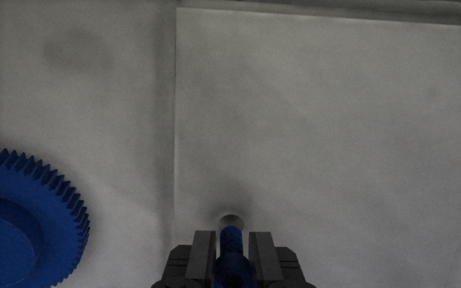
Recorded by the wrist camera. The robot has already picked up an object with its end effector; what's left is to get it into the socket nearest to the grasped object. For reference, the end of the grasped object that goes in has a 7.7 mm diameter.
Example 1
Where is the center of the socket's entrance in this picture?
[231, 225]

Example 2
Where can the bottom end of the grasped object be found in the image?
[230, 234]

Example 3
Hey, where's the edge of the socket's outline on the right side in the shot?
[243, 225]

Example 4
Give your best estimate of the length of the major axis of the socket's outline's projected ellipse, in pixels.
25 px

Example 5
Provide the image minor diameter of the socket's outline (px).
20 px

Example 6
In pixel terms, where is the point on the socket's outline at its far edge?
[231, 235]

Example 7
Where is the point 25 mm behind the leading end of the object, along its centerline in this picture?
[232, 280]

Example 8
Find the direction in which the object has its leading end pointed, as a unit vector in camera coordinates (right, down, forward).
[-0.02, -0.39, 0.92]

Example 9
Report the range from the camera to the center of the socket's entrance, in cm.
17.4 cm

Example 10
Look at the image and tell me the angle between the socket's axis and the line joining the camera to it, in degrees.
38 deg

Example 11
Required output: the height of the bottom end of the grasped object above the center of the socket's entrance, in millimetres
1.1 mm

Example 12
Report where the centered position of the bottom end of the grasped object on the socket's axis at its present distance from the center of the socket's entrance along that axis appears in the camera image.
[231, 227]

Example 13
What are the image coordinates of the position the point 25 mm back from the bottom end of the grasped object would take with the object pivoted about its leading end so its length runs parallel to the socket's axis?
[231, 286]

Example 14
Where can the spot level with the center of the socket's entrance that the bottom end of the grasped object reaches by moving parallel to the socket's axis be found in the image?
[230, 232]

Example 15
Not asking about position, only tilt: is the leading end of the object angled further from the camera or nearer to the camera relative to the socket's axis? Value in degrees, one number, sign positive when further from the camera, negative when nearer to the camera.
5

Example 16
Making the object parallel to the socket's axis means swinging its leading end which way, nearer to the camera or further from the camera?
nearer

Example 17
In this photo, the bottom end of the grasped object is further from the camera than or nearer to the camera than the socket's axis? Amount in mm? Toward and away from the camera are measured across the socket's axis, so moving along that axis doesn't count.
further, 3.2 mm

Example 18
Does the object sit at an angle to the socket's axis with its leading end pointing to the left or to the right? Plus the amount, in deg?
left, 1 deg
